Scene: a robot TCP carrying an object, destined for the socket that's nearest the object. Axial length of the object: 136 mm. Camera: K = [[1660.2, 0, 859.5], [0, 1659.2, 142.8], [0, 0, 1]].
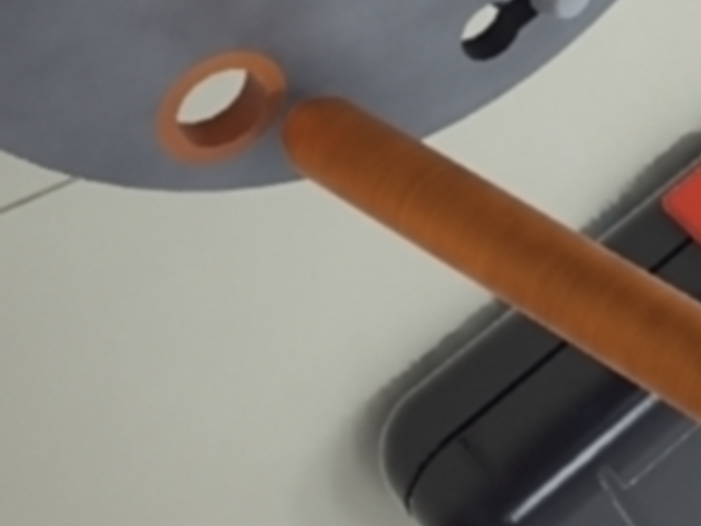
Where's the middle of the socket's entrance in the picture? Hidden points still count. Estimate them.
(223, 108)

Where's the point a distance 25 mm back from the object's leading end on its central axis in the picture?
(432, 201)

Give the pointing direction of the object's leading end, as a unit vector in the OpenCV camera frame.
[-0.80, -0.40, 0.44]

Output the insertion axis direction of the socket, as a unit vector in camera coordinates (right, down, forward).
[-0.67, -0.57, 0.48]

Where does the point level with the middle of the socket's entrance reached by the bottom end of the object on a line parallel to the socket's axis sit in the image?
(290, 107)

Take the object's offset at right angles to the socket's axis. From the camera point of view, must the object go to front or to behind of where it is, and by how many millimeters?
To front, 8 mm

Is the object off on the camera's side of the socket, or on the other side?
the other side

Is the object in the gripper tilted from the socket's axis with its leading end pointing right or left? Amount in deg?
13° left

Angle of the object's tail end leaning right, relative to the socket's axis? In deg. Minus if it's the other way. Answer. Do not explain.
13

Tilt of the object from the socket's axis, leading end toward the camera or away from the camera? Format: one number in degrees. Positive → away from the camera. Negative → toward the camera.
2
